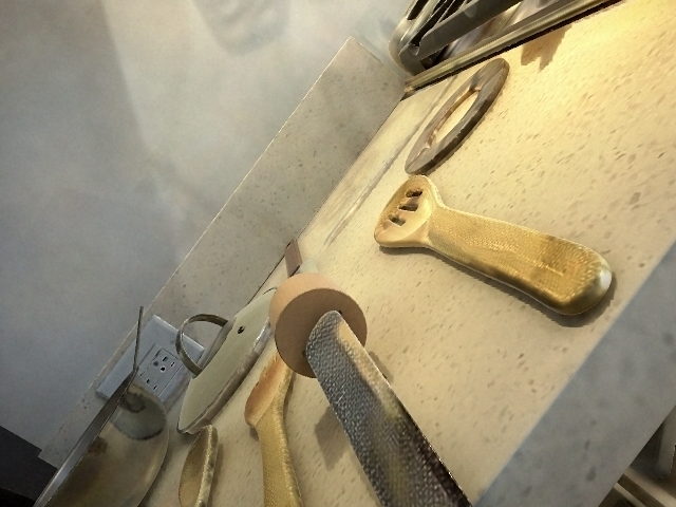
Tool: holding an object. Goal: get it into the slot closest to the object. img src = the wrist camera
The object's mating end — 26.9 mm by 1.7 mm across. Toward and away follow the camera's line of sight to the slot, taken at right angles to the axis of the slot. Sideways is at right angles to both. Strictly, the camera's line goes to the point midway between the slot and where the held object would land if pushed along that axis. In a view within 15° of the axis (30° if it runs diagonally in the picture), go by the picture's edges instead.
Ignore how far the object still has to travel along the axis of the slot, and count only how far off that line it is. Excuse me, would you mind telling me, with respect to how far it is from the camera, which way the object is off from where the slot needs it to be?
Too near the camera
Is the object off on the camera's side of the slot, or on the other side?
the camera's side
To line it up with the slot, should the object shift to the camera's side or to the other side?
the other side
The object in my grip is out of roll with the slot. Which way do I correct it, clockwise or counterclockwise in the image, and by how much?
Clockwise, by 13°.
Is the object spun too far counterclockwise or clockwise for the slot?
Counterclockwise
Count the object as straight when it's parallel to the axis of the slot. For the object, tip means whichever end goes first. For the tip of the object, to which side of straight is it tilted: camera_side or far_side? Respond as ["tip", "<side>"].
["tip", "camera_side"]
